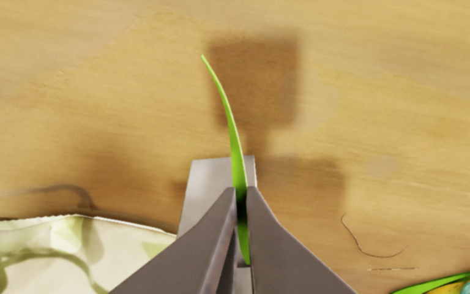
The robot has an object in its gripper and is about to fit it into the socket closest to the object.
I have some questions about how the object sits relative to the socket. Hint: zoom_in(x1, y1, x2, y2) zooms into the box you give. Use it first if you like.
zoom_in(190, 190, 290, 290)
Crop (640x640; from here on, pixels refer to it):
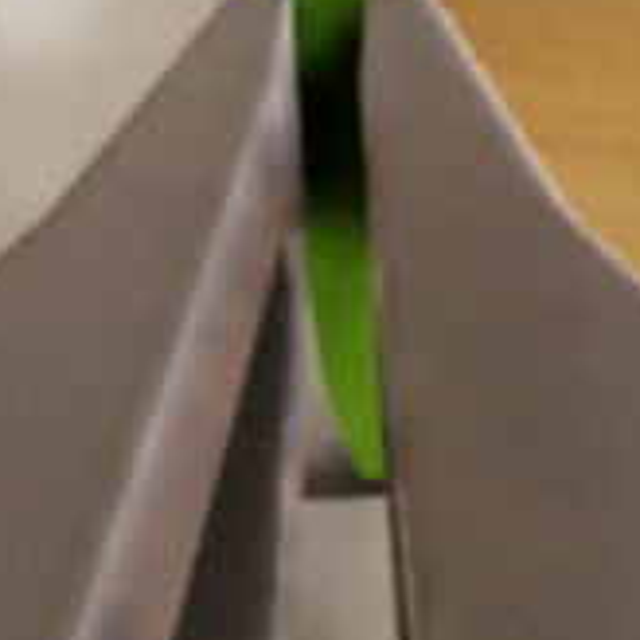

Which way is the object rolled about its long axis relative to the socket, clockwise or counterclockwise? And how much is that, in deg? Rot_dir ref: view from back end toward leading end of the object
Clockwise, 10°

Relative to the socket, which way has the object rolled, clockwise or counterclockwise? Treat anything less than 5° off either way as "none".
Clockwise

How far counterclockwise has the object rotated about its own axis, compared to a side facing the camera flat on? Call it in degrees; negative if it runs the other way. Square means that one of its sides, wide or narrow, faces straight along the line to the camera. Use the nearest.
-15

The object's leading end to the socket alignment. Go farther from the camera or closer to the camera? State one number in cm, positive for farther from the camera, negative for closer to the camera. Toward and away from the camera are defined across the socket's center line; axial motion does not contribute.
0.2

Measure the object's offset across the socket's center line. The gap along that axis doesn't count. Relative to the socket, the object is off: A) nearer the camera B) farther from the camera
A

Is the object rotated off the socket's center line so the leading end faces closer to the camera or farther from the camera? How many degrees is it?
Closer, 11°

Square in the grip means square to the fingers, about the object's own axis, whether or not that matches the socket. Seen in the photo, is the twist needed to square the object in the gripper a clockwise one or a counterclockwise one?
It's a counterclockwise twist.

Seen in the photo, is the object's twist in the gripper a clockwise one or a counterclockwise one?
It's a clockwise twist.
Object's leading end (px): (378, 466)
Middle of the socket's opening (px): (337, 469)
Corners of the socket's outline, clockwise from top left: (279, 443), (395, 436), (396, 495), (278, 502)
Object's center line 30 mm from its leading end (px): (323, 69)
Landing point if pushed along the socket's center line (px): (382, 490)
